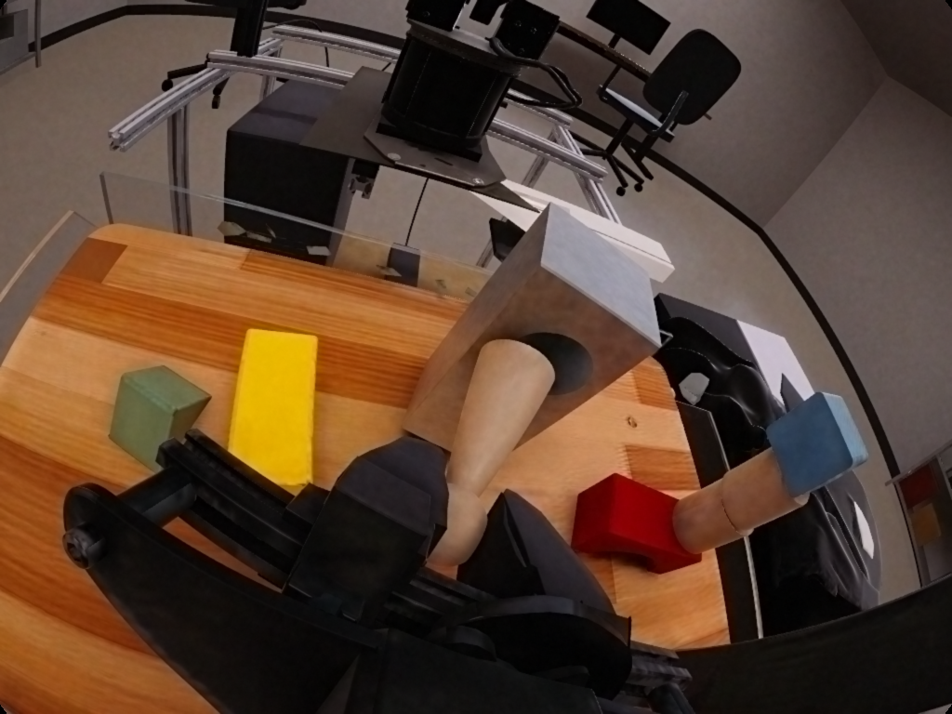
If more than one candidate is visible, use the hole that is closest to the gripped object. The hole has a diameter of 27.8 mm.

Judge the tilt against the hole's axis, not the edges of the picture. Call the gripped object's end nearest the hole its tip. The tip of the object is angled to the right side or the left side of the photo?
It is angled to the right side.
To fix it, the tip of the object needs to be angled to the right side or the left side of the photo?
It needs to be angled to the left side.
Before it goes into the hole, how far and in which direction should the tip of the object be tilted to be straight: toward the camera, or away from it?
5° away from the camera
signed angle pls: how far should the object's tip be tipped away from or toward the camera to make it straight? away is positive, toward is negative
+5°
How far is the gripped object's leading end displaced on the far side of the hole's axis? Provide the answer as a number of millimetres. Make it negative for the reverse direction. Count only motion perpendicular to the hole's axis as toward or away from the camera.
-1.5
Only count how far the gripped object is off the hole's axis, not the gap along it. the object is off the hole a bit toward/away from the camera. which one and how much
toward, 1.5 mm
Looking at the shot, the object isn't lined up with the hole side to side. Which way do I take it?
Right
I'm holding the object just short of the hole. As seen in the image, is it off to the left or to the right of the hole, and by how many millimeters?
To the left, 9.3 mm
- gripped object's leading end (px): (516, 367)
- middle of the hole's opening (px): (548, 366)
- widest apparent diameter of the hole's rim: 90 px
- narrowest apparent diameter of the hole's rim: 62 px
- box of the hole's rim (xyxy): [503, 332, 593, 395]
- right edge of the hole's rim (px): (592, 373)
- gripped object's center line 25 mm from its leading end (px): (485, 437)
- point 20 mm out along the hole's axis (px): (540, 419)
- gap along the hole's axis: 4.0 mm
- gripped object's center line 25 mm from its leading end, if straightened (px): (502, 437)
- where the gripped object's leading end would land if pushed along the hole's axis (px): (518, 357)
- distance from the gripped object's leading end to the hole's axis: 9.4 mm
